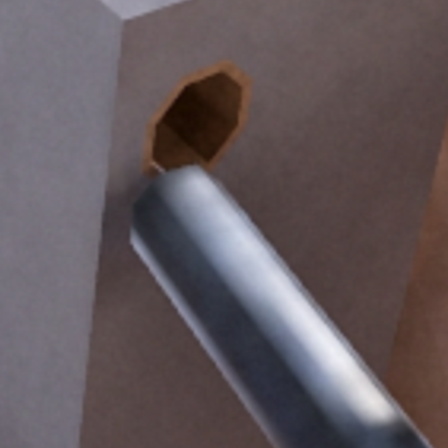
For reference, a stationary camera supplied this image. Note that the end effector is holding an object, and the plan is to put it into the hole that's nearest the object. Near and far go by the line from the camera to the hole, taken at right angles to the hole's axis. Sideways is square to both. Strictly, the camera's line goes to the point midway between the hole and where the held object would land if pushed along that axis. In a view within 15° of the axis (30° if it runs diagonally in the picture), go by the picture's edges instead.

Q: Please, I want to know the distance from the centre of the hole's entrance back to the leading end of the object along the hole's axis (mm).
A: 1.5 mm
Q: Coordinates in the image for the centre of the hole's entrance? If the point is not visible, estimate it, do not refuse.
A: (197, 125)
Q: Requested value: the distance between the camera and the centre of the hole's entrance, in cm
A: 12.6 cm
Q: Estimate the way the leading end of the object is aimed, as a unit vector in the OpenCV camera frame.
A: [-0.34, -0.44, 0.83]
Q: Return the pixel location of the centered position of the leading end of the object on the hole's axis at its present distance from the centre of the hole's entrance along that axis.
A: (210, 136)
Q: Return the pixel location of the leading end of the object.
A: (172, 208)
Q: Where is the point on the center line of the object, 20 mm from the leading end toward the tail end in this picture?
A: (296, 374)
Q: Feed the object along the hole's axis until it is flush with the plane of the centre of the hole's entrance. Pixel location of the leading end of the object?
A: (160, 197)
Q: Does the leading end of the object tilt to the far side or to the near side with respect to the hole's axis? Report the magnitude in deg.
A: far side, 14 deg
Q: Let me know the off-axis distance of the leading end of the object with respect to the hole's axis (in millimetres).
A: 6.5 mm
